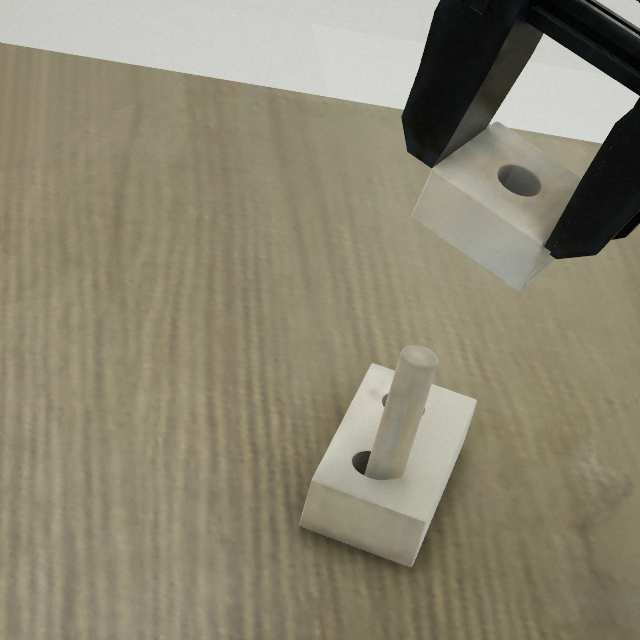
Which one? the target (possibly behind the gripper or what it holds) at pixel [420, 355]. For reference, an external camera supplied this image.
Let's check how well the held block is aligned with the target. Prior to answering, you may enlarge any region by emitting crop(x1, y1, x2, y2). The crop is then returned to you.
crop(320, 110, 630, 420)
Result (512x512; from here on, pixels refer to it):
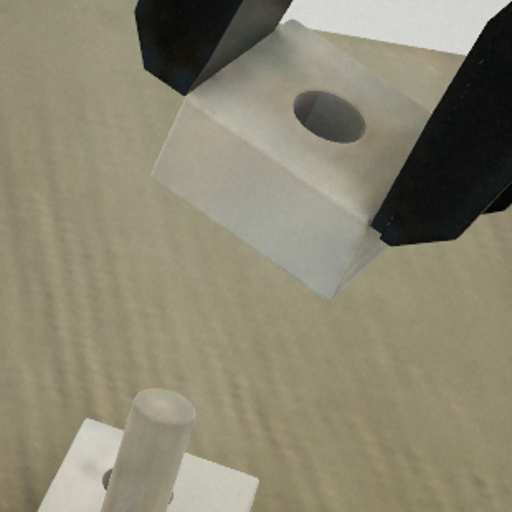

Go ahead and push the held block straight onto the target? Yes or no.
No. Swing the held block's upper end 7 deg left and 10 deg away from the camera, pivoting on its leading end. Shift the held block 7.8 mm left and 2.7 mm towards the camera. Then guide it straight on.

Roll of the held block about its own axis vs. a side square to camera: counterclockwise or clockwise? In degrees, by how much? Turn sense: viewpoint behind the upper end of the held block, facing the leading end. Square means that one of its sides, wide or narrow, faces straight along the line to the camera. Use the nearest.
Clockwise, 14 deg

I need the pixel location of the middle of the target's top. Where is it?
(165, 404)

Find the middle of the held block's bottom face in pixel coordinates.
(289, 196)

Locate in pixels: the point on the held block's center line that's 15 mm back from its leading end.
(329, 115)

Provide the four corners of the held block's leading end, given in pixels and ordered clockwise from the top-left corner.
(147, 178), (252, 94), (426, 214), (328, 304)

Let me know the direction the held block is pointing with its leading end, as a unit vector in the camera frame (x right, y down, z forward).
[-0.30, 0.69, 0.66]

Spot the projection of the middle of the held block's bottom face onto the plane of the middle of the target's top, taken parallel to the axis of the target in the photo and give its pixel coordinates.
(220, 411)

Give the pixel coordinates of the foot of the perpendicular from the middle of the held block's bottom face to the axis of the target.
(232, 188)

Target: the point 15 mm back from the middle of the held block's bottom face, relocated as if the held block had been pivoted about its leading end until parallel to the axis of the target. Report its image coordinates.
(319, 101)
